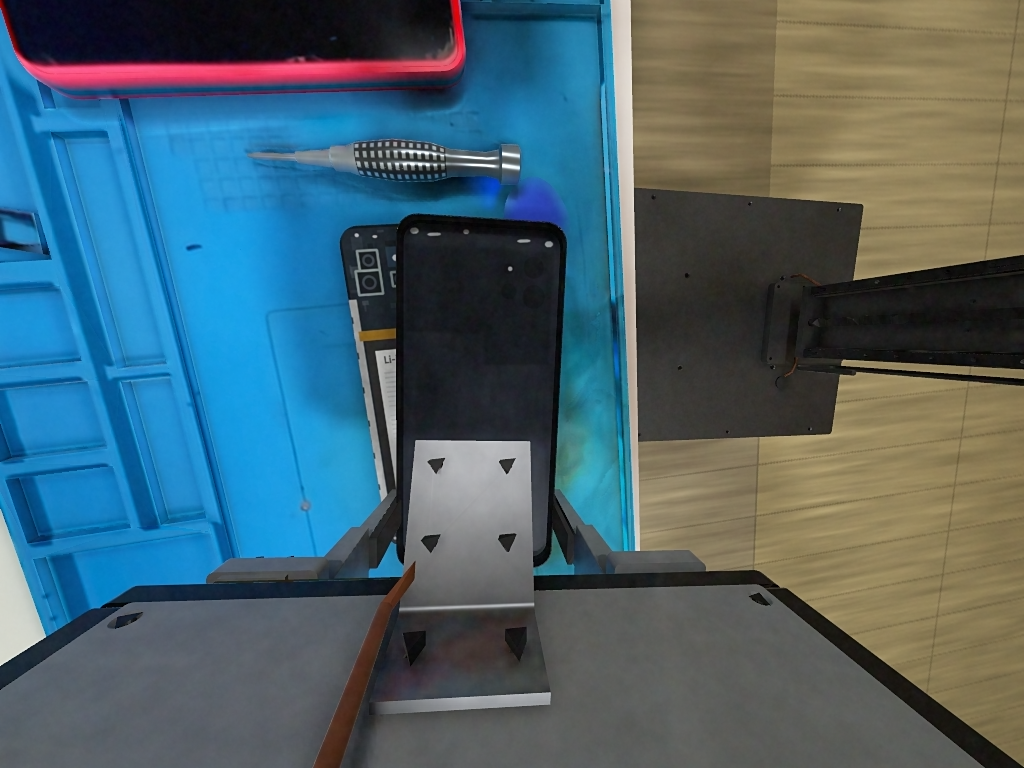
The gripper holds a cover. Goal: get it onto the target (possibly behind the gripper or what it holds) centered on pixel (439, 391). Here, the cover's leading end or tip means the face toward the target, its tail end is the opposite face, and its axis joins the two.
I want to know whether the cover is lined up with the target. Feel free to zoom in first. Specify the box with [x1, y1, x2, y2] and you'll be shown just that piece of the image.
[260, 20, 860, 620]
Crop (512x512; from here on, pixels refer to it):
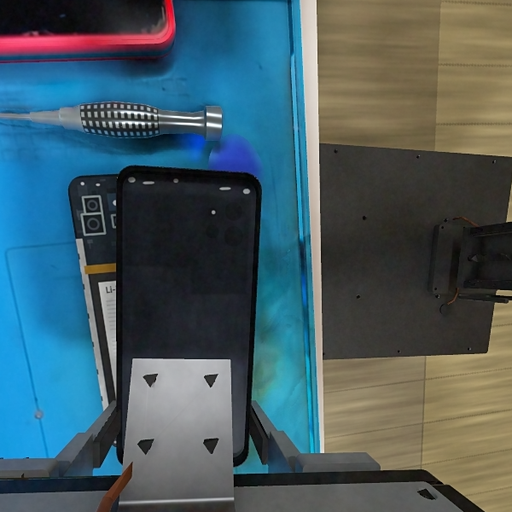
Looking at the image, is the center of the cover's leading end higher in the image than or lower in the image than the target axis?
Lower
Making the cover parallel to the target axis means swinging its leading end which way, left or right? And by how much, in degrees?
Left, 4 deg
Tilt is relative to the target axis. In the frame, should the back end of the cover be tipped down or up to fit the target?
down
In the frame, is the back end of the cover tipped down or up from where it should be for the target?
up
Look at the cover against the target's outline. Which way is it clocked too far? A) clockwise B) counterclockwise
A
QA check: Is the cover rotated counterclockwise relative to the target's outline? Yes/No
No
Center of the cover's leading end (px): (187, 324)
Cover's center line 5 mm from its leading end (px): (187, 325)
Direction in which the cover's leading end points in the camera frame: [-0.07, -0.11, 0.99]
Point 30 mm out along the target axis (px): (147, 326)
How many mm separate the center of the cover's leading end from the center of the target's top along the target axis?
Hard to tell from nearly end-on: roughly 0 to 18 mm. A side view would settle it.
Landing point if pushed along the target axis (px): (186, 321)
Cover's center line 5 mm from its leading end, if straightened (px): (187, 325)
